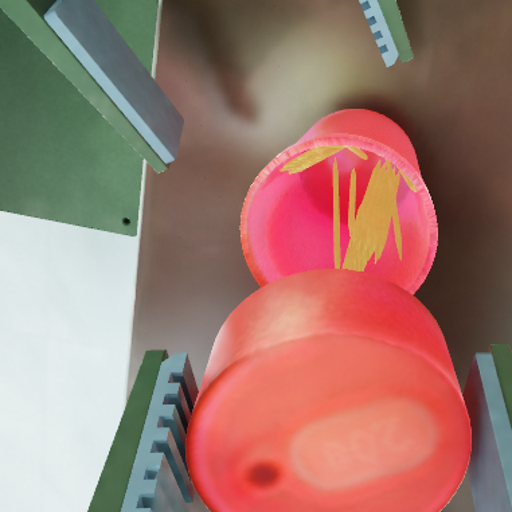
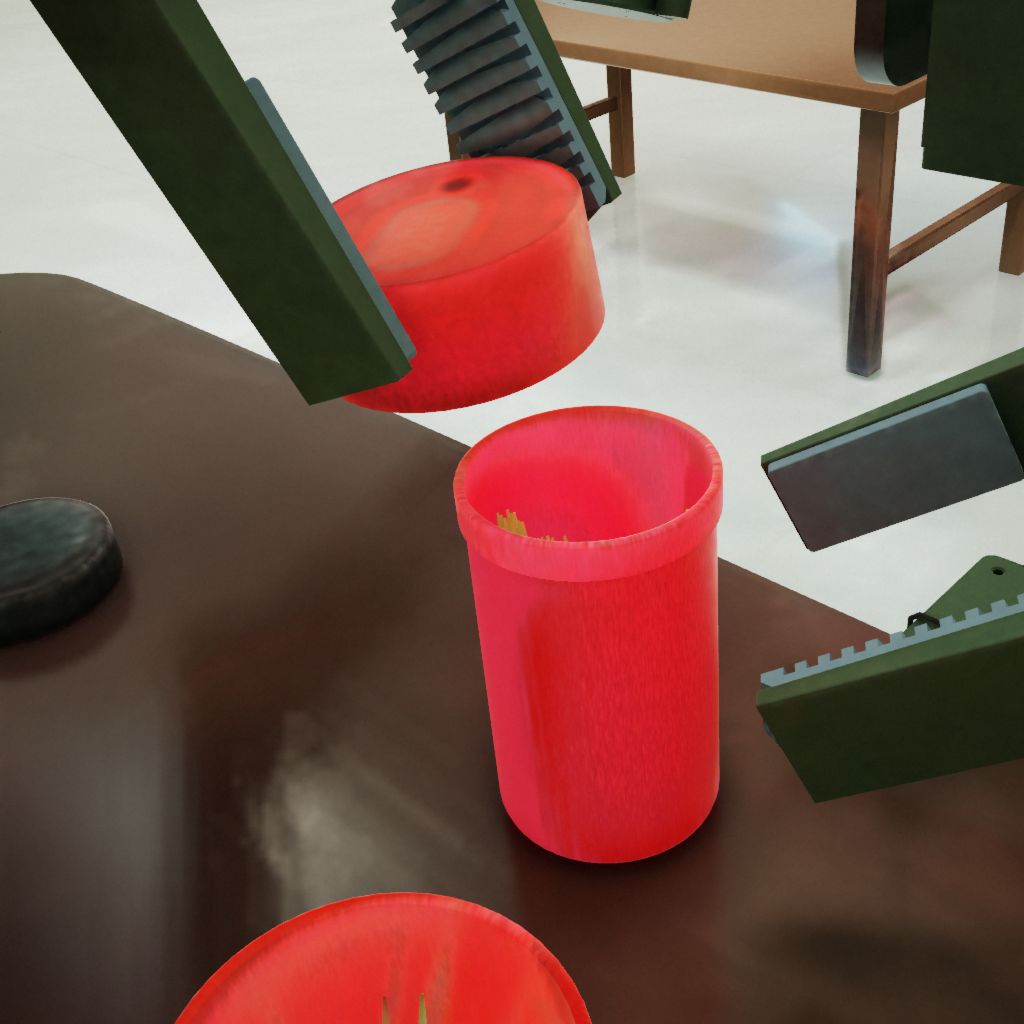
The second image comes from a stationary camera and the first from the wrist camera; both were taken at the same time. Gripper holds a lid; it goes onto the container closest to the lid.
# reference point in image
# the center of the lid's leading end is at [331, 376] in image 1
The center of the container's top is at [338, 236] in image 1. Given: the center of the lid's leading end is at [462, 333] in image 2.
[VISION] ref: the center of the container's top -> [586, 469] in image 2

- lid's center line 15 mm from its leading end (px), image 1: [331, 426]
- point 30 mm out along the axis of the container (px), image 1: [324, 288]
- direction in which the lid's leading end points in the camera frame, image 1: [-0.07, -0.35, 0.94]
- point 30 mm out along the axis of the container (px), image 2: [575, 314]
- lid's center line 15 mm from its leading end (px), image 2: [442, 256]
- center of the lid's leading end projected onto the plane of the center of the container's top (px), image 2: [476, 440]
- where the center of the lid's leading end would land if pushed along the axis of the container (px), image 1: [340, 326]
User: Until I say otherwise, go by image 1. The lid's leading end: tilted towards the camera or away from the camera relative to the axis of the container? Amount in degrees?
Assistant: 2.4 degrees towards
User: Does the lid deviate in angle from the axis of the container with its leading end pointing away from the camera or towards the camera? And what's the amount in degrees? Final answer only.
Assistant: 2.4 degrees towards
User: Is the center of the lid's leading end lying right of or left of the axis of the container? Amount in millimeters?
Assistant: 5 mm right
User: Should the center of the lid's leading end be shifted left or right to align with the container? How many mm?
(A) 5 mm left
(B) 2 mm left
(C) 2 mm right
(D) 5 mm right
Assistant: A
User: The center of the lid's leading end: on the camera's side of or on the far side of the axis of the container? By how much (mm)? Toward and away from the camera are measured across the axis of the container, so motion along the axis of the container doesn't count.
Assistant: 24 mm to the far side
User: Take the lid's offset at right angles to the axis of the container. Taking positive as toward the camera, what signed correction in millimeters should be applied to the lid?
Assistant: +24 mm
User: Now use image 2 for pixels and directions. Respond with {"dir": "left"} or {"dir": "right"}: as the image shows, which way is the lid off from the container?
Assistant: {"dir": "left"}
